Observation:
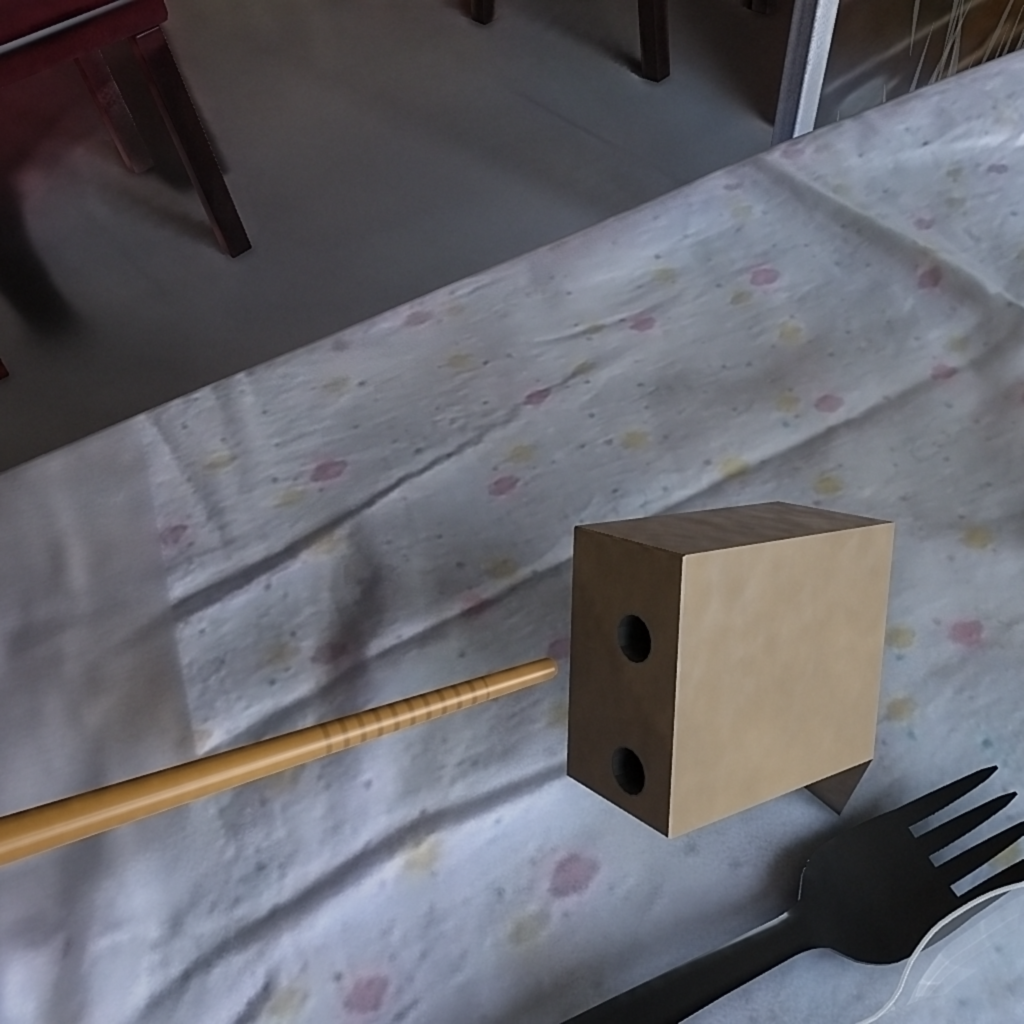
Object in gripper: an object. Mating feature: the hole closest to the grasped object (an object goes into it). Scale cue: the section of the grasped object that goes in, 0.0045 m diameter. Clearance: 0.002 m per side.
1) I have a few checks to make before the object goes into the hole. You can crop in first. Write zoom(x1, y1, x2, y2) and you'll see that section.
zoom(370, 490, 680, 800)
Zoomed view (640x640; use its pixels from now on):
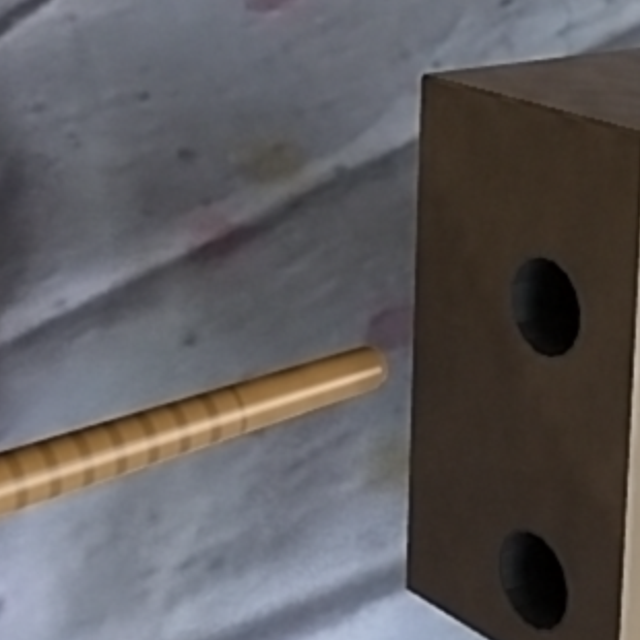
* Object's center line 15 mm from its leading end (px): (225, 412)
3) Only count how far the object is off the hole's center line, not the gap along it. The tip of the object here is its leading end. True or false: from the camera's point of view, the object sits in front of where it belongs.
False
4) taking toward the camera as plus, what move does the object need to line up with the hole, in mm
+5 mm
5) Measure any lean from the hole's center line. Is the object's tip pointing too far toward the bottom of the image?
No
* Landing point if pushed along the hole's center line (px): (513, 332)
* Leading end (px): (383, 362)
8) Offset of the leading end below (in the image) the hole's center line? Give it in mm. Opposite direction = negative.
2
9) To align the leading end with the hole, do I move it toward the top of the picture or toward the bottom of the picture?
Up
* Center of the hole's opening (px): (545, 307)
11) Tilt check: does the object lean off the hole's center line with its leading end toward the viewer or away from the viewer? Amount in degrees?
Toward, 6°
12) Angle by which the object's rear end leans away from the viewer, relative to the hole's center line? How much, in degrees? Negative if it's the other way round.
6
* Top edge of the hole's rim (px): (533, 257)
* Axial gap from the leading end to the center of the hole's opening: 14 mm
